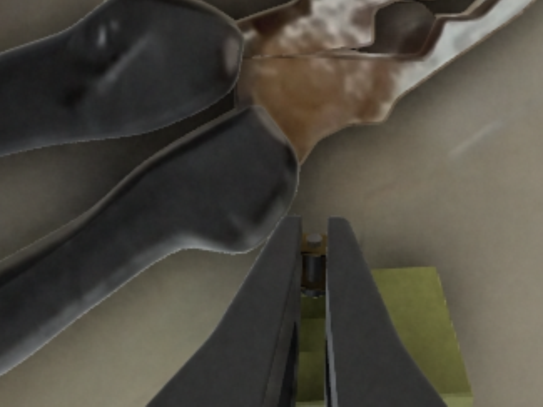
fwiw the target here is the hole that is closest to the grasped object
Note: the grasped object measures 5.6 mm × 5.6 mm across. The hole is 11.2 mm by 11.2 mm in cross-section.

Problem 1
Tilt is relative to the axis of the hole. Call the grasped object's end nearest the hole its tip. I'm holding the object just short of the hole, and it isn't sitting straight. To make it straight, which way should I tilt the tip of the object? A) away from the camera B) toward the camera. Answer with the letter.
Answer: A

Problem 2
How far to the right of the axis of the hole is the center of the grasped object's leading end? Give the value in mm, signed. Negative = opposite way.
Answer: 0

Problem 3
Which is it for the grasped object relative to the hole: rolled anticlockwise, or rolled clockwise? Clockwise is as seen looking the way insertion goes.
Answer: Clockwise

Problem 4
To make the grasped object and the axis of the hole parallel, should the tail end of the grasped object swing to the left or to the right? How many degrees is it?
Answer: 0.3° left

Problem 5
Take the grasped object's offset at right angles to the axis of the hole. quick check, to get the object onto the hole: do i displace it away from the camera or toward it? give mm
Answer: away from the camera, 3 mm
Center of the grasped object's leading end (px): (314, 292)
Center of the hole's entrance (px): (315, 322)
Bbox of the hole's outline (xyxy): [284, 294, 350, 352]
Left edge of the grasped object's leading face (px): (299, 292)
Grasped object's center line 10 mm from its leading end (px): (314, 239)
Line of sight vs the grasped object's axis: 53.2°
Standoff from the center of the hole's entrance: 11 mm
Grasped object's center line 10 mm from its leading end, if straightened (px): (314, 248)
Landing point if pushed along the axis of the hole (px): (315, 338)
